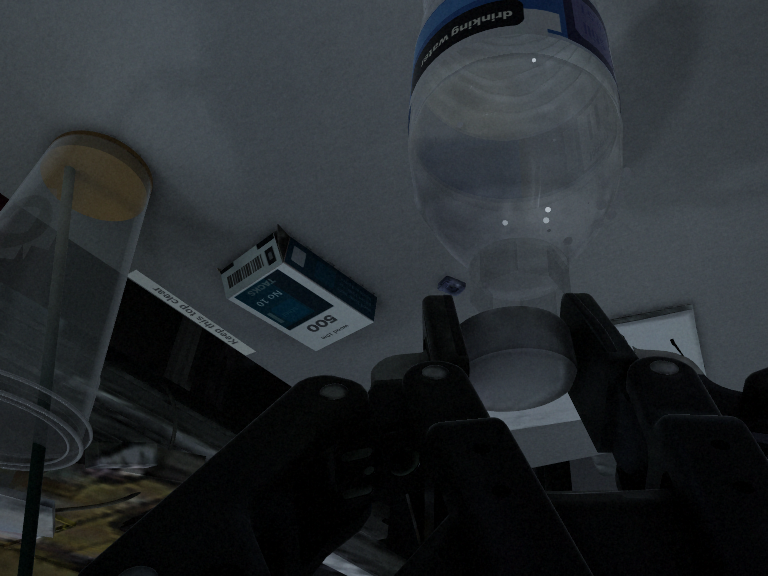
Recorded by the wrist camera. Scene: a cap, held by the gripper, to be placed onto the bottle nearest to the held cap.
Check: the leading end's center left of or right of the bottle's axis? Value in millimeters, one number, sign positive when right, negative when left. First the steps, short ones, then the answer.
Leading end at [507, 340], bottle at [519, 298]
Gap along the axis ≈ 9.0 mm
Pushed straight on, it lands at [506, 310]
Its miss has a component of 13.4 px left
Scale that way ≈ 4.12 px/mm
Offset = 13.4 / 4.12 = 3.3 mm
=> -3.3
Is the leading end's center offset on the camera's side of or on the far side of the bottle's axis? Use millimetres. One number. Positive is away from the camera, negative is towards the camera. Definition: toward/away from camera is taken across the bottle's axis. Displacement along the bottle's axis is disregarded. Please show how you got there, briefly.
Leading end at [507, 340], bottle at [519, 298]
Gap along the axis ≈ 9.0 mm
Pushed straight on, it lands at [506, 310]
Its miss has a component of 11.0 px away from the camera
Scale that way ≈ 2.42 px/mm
Offset = 11.0 / 2.42 = 4.5 mm
=> 4.5
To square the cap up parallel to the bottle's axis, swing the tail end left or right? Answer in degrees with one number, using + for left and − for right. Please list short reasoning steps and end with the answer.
Leading end at [507, 340]
10 mm back along its center line: [513, 376]
If it were straight, that would be at [508, 376]
The difference has a component of 4.5 px right
At about 4.37 px/mm, that's 4.5 / 4.37 = 1.0 mm
Its tail end leans asin(1.0 / 10) = 6° that way, so its leading end points left
=> 6
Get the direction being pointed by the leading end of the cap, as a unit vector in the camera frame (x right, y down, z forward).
[-0.02, -0.79, 0.61]
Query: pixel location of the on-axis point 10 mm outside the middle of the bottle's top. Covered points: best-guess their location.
[521, 332]
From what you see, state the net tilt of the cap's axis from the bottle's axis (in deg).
6°
